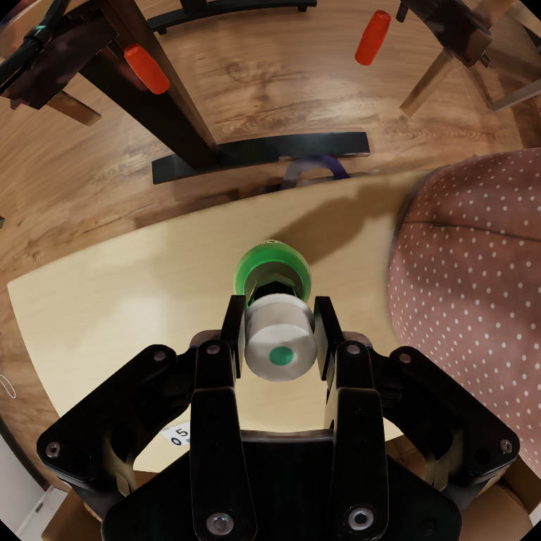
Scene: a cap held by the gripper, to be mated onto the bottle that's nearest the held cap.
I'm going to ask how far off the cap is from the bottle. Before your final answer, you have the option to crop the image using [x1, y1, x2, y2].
[200, 230, 340, 370]
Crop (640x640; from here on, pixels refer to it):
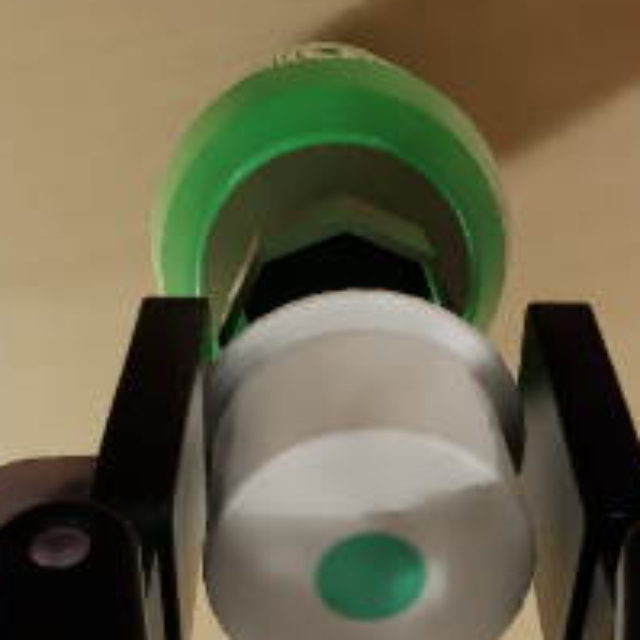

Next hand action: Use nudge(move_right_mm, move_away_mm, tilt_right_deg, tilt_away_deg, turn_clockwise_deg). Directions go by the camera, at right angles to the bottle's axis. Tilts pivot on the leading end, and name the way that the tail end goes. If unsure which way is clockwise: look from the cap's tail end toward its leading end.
nudge(-0.3, -6.9, 0, -10, 0)
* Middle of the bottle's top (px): [342, 344]
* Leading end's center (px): [356, 443]
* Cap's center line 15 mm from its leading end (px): [366, 524]
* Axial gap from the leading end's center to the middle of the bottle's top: 14.6 mm
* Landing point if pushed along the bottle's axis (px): [351, 399]
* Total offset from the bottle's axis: 6.9 mm
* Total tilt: 10°
